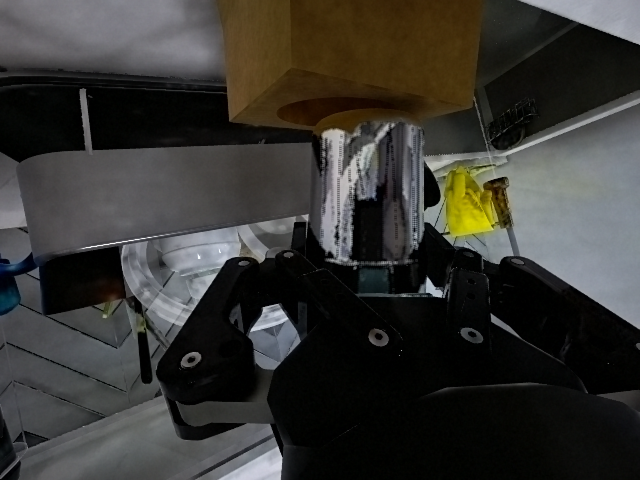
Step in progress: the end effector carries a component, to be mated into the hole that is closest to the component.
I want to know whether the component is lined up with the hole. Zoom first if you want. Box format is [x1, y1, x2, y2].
[230, 50, 570, 390]
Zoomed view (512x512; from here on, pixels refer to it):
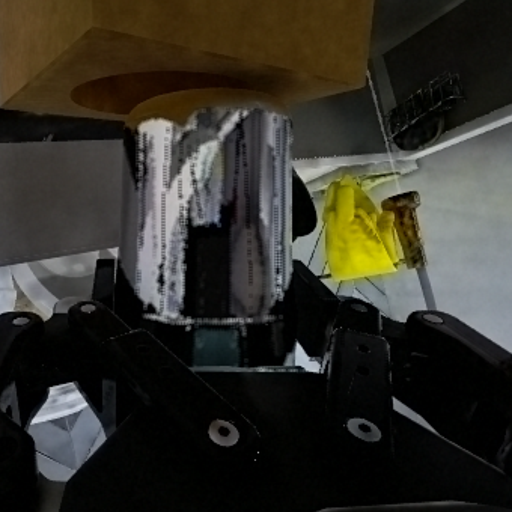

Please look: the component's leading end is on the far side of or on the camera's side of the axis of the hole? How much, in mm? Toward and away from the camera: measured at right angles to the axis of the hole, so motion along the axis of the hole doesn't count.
Hard to tell from this view: probably between 5.0 mm to the camera's side and 5.0 mm to the far side. I'd look again from closer, or from another side.

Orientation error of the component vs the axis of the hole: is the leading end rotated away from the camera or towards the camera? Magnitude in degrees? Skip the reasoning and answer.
Away, 4°

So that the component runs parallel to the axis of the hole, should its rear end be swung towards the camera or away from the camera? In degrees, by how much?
Away, 4°

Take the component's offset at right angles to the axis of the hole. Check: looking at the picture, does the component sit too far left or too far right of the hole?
Too far right

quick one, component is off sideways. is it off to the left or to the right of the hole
to the right

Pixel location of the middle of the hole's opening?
x=161, y=98

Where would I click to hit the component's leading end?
x=205, y=111

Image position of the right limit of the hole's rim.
x=254, y=95

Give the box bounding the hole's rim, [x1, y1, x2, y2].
[70, 71, 256, 116]

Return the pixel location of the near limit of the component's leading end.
x=211, y=84

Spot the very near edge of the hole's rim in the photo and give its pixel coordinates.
x=156, y=71

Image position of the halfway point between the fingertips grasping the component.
x=193, y=274

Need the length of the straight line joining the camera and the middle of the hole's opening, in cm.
16.1 cm

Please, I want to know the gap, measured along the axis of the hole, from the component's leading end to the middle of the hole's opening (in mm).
4.8 mm

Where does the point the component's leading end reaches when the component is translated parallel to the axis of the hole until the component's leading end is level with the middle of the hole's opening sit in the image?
x=206, y=96

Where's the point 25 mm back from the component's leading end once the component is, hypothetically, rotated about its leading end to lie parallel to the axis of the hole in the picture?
x=203, y=184
